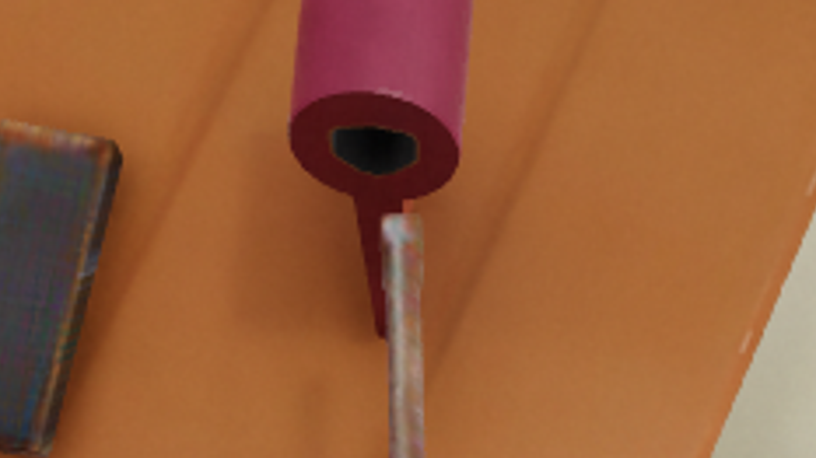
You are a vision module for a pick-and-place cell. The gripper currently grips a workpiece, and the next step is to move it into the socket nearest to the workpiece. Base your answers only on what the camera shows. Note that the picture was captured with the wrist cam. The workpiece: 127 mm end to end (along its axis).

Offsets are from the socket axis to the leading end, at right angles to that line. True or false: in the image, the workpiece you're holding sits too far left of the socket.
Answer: False

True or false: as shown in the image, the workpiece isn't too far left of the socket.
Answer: True

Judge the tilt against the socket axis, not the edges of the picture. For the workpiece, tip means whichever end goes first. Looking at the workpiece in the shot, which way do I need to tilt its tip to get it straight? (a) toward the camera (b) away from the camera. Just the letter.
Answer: a

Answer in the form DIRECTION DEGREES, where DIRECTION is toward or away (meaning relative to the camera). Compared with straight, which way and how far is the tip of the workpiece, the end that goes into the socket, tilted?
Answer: away 10

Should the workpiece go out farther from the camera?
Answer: No

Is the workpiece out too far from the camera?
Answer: Yes

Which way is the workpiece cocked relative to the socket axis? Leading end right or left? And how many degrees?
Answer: Left, 5 degrees
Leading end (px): (401, 218)
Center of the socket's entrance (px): (374, 151)
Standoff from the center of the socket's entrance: 7 mm
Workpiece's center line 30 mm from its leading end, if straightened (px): (380, 447)
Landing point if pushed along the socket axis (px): (405, 168)
